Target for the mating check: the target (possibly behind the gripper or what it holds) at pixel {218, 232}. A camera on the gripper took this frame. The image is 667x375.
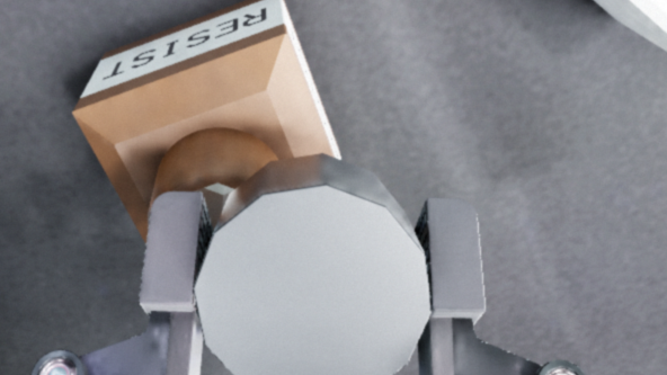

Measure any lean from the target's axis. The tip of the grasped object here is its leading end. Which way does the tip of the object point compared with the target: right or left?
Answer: Right
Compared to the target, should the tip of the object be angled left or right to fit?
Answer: Left.
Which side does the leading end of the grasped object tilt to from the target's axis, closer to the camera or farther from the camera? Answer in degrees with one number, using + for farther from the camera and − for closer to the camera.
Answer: 15
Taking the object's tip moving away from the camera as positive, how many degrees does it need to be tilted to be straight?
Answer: -15°
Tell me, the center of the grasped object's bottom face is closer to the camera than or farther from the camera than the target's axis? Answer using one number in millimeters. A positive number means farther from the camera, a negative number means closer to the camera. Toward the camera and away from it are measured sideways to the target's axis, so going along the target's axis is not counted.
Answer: 0.2
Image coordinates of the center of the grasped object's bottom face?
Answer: (311, 250)
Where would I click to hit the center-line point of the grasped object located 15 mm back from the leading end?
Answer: (312, 282)
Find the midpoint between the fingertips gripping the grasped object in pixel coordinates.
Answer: (312, 235)
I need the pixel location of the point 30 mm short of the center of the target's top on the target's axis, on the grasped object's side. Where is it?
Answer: (210, 343)
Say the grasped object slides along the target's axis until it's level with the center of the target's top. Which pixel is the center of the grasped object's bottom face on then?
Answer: (309, 230)
